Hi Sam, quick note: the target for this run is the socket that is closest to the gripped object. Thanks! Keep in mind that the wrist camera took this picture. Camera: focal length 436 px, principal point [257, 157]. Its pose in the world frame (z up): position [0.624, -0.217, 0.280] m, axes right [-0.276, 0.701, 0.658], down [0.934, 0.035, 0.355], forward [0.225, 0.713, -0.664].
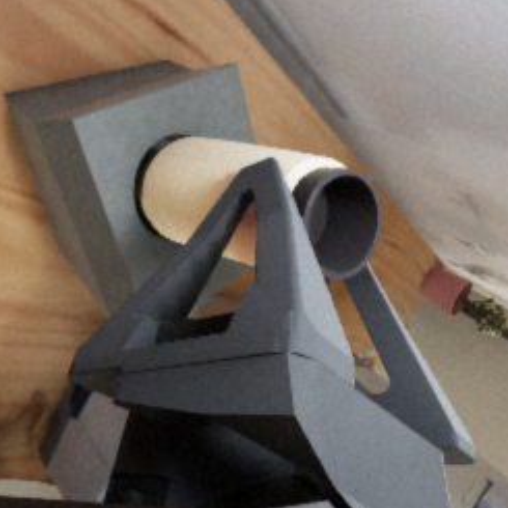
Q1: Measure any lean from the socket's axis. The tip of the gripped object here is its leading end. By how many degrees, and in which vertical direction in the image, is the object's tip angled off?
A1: 3° up

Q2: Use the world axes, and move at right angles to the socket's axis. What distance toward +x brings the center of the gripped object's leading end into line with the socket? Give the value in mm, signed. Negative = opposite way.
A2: 0.0

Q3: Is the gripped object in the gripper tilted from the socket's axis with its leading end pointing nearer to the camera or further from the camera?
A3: Further

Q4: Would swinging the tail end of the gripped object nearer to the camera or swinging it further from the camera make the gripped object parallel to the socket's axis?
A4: Further

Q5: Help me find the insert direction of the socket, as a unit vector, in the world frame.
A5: [0.33, -0.06, -0.94]

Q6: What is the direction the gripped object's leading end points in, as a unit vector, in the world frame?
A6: [0.30, 0.19, -0.93]
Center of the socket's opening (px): [180, 187]
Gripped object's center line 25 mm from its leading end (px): [210, 193]
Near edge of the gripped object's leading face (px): [140, 182]
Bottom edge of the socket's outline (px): [172, 241]
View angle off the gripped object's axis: 26°
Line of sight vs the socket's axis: 39°
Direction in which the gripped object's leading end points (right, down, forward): [-0.57, -0.04, 0.82]
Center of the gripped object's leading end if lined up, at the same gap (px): [190, 188]
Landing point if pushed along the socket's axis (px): [177, 187]
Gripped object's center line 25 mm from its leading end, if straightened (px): [221, 192]
